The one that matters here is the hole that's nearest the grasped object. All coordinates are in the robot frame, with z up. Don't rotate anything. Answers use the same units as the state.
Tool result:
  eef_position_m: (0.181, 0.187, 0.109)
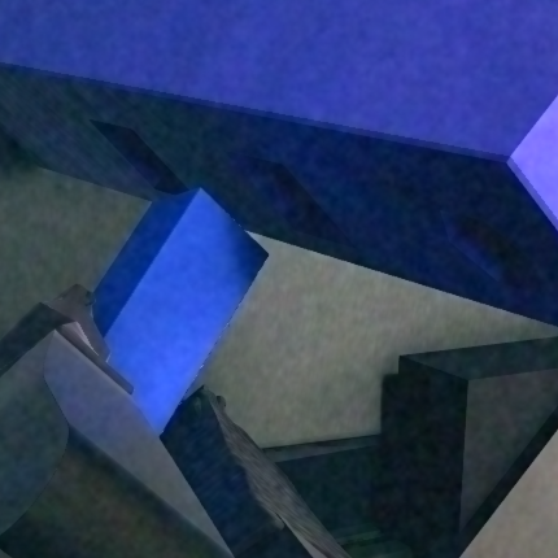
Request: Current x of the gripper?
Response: 0.181
